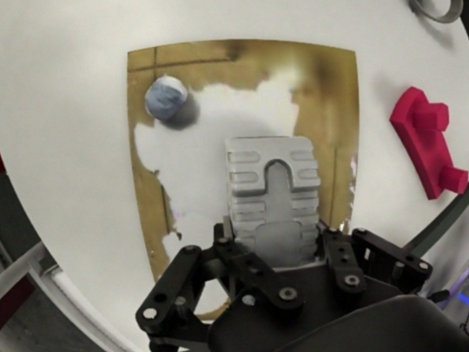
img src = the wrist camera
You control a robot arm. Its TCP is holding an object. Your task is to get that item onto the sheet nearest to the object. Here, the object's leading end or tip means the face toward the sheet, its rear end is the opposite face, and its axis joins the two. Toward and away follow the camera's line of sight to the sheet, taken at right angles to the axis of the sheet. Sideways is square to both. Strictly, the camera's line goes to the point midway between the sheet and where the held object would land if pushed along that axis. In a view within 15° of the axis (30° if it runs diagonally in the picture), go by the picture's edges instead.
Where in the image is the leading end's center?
(261, 220)
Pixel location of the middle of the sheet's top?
(253, 206)
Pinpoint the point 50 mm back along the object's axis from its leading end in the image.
(275, 250)
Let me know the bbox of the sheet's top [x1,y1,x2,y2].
[126, 48, 355, 320]
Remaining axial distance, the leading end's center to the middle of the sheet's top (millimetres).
10 mm
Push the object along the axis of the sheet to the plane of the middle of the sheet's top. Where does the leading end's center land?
(259, 215)
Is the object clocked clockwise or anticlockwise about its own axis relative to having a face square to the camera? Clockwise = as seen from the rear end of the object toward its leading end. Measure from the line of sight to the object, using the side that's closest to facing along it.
Clockwise
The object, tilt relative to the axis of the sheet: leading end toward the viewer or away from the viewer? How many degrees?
0°
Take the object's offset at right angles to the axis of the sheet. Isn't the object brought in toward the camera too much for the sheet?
No
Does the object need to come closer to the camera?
Yes.
